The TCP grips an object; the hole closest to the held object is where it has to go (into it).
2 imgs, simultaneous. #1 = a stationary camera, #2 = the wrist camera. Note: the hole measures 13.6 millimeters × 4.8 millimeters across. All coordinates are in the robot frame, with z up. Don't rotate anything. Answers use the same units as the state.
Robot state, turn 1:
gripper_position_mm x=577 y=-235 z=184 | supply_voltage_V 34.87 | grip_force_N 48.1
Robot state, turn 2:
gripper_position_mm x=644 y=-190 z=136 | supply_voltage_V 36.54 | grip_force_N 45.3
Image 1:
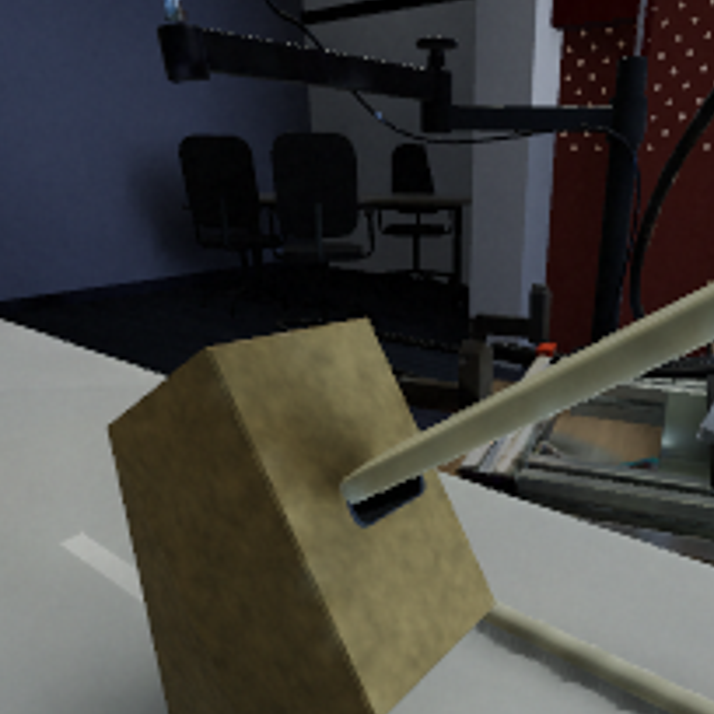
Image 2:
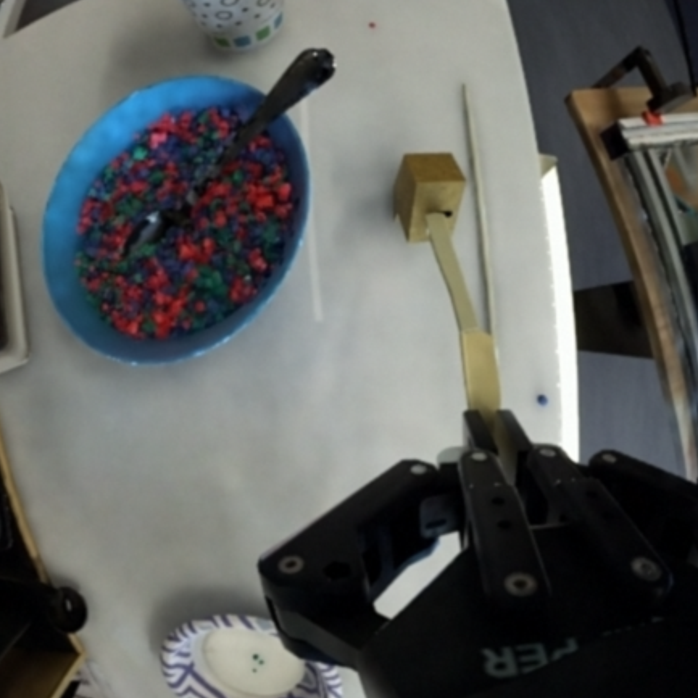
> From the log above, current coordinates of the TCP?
x=644 y=-190 z=136
